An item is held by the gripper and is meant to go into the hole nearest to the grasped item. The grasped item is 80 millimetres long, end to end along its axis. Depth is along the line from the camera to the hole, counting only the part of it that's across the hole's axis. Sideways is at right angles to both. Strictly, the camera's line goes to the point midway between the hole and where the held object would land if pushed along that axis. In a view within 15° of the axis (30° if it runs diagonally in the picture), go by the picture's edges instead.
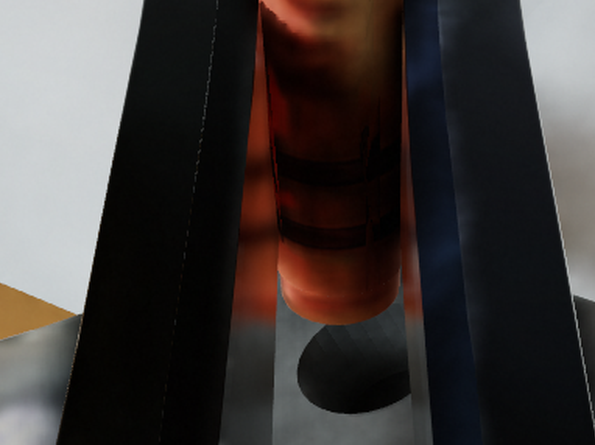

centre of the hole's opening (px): (367, 356)
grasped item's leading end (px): (340, 290)
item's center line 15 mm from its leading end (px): (335, 156)
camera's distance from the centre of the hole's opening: 8.9 cm
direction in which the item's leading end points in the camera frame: [0.04, 0.71, 0.70]
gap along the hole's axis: 6.4 mm
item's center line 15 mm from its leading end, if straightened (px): (261, 166)
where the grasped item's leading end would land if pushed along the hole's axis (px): (368, 335)
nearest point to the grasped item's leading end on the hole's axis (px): (338, 311)
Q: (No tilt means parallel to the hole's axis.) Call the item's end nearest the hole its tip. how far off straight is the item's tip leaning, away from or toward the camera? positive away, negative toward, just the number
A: +10°
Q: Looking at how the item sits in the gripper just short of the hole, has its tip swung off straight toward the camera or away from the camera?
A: Its tip has swung 10° away from the camera.
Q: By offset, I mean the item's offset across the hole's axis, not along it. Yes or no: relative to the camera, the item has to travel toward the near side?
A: Yes
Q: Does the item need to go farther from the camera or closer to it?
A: Closer to the camera, by 1.9 mm.
